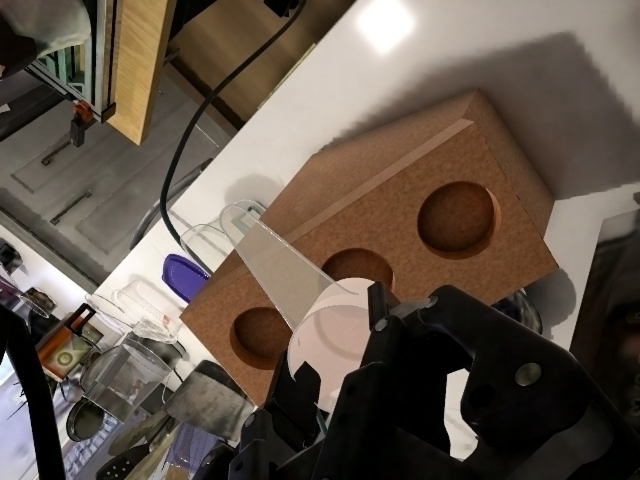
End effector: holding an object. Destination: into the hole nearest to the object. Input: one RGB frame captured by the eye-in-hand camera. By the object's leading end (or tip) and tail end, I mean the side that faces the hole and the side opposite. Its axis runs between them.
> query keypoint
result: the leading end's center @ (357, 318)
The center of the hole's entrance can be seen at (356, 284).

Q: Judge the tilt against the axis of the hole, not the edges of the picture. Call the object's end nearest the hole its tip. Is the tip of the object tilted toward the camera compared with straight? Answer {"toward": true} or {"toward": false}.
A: {"toward": false}
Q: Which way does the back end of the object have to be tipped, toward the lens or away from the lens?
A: Away from the lens
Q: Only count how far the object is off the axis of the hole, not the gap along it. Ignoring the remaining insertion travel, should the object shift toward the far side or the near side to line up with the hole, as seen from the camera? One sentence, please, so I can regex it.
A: It should shift toward the far side.
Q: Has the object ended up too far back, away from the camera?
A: No
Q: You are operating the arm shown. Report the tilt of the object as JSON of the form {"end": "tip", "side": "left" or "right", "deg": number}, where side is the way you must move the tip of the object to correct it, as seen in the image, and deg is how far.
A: {"end": "tip", "side": "left", "deg": 6}
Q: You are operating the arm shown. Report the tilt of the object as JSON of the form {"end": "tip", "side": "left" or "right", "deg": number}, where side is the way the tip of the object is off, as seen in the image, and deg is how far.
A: {"end": "tip", "side": "right", "deg": 6}
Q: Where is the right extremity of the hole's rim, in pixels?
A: (395, 282)
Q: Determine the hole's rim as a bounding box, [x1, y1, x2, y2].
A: [317, 248, 395, 318]
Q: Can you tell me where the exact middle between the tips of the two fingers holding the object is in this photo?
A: (342, 330)
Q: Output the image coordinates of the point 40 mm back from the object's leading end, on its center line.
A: (348, 353)
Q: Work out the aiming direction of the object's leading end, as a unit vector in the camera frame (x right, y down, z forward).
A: [0.18, -0.19, 0.97]
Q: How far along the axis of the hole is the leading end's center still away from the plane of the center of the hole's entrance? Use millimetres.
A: 45.7 mm
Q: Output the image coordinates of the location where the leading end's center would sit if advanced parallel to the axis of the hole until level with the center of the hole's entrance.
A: (355, 280)
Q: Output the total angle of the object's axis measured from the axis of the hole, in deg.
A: 10°
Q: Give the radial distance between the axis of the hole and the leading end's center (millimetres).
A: 2.3 mm
